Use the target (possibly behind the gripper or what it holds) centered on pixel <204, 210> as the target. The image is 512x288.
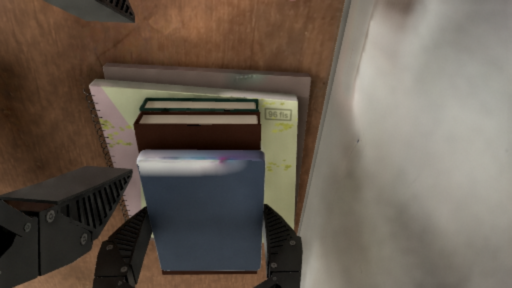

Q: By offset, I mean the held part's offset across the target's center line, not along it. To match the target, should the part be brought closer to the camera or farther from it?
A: Farther

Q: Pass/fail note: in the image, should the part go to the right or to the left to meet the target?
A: To the left

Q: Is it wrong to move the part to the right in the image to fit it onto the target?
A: Yes

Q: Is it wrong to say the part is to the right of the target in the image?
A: No

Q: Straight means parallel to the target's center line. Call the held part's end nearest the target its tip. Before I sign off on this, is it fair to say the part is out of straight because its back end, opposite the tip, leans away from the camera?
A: Yes

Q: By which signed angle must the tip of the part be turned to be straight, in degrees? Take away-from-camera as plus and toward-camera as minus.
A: +4°

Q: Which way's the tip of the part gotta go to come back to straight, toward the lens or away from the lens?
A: Away
